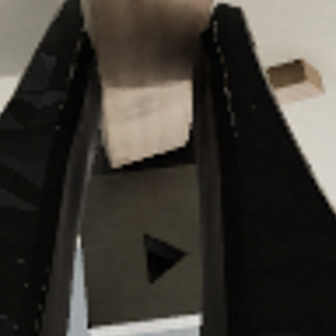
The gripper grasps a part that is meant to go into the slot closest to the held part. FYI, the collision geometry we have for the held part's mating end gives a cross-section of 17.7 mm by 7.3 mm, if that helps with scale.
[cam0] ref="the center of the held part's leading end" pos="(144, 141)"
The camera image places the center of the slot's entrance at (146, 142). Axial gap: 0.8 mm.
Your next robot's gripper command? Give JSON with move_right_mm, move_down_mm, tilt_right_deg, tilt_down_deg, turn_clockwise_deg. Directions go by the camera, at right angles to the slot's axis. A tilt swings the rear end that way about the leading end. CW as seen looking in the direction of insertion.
{"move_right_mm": 0.4, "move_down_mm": -0.1, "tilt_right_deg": 1, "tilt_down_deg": 0, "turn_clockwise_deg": 11}

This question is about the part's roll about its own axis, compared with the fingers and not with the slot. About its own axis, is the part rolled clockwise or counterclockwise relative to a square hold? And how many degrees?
Counterclockwise, 21.8 degrees
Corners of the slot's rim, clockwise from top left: (98, 125), (187, 114), (194, 159), (102, 170)
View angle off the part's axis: 14.2 degrees
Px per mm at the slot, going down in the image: 4.5
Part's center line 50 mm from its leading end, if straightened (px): (151, 67)
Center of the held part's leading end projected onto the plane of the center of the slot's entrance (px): (144, 142)
